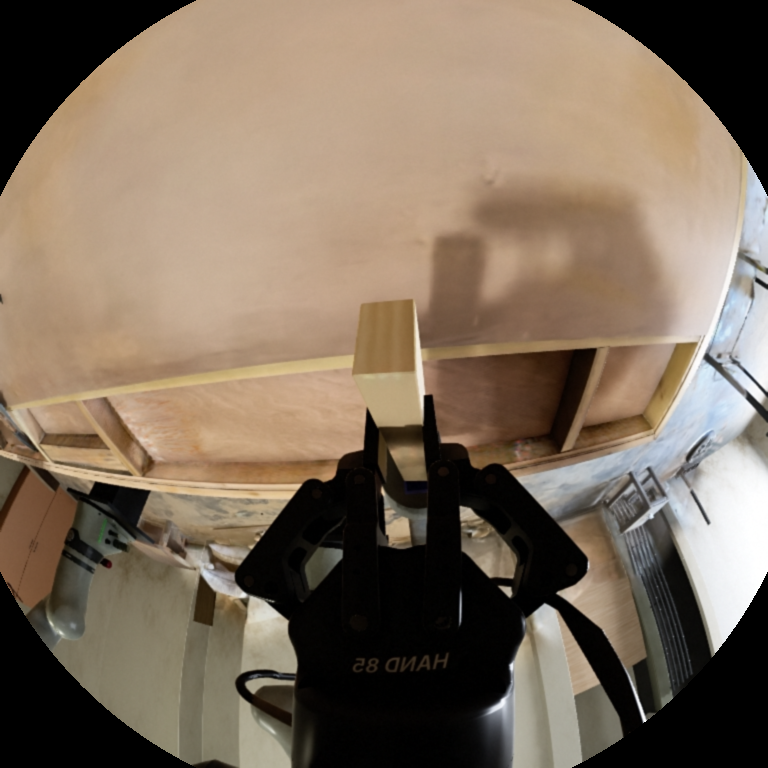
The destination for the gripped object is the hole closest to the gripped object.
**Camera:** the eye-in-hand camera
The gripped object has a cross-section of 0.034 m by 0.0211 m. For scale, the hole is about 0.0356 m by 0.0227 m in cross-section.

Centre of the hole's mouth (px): [418, 470]
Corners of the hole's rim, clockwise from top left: [404, 453], [429, 451], [433, 488], [407, 490]
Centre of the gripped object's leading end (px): [417, 461]

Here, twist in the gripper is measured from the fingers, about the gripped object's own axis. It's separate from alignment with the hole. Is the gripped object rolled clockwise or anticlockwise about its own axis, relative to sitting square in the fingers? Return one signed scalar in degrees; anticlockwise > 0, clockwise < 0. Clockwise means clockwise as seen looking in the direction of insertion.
-4
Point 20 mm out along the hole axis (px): [418, 462]

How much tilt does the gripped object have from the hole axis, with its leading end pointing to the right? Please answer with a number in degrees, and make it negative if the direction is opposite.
4

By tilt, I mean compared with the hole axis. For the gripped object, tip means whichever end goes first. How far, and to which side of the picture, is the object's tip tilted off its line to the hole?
4° to the right

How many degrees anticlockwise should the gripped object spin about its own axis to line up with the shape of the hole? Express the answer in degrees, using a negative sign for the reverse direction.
5

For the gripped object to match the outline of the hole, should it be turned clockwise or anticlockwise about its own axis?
Anticlockwise
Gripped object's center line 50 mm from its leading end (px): [412, 442]
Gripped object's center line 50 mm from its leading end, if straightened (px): [417, 433]

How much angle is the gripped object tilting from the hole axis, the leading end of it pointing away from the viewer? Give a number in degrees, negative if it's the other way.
8

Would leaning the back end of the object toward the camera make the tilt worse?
Yes

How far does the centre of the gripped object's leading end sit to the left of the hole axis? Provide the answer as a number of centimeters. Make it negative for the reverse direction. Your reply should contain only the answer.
0.15
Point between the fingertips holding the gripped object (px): [402, 409]
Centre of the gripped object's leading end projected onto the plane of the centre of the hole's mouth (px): [416, 468]
